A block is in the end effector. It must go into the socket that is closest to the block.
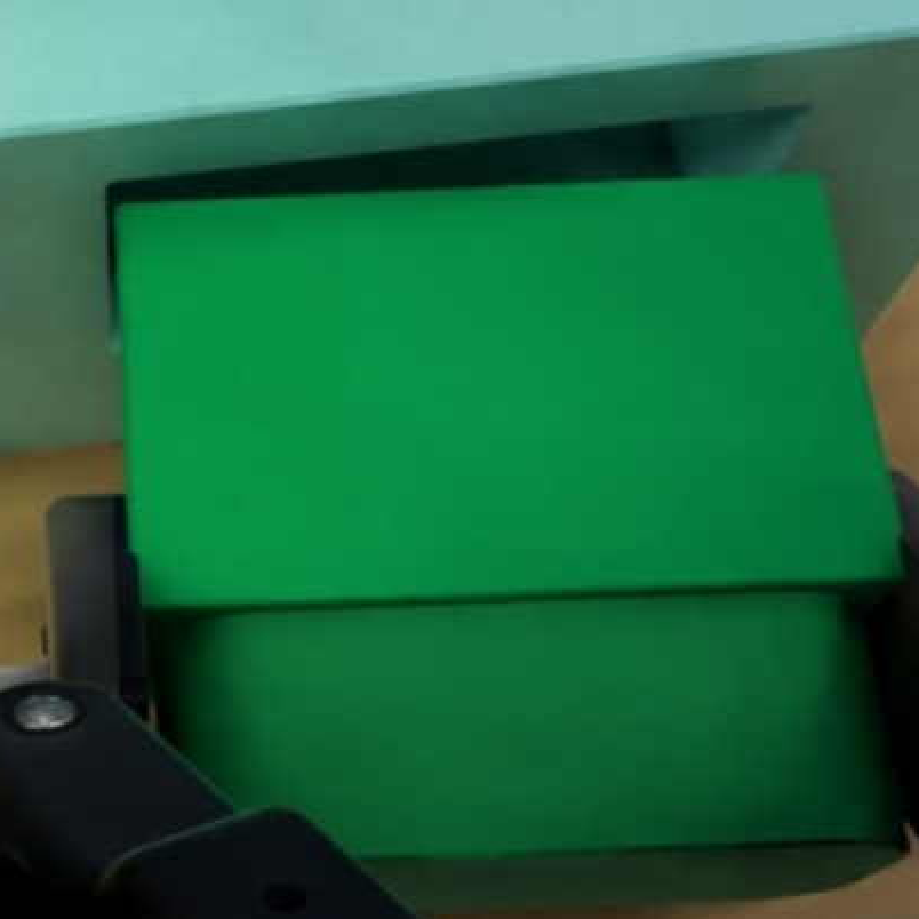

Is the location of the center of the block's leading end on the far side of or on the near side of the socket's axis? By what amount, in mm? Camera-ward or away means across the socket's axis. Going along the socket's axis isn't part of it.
0.3 mm to the near side

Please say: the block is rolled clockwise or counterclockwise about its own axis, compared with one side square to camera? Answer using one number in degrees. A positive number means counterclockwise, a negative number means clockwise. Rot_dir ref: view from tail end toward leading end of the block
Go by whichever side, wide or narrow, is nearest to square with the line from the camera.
-11.1

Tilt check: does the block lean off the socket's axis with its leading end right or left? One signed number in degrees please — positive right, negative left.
5.4

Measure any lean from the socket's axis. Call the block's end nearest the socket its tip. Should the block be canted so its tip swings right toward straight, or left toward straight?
Left

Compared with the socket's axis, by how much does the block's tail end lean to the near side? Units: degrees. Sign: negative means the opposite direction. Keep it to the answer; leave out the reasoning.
-1.0
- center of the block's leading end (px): (443, 269)
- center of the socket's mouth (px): (436, 238)
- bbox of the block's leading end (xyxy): [114, 171, 823, 352]
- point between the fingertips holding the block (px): (467, 565)
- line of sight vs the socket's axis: 60.7 degrees
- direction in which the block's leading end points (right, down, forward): [-0.03, -0.91, 0.42]
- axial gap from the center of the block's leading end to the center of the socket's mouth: 3.7 mm
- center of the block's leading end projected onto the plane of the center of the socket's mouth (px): (435, 236)
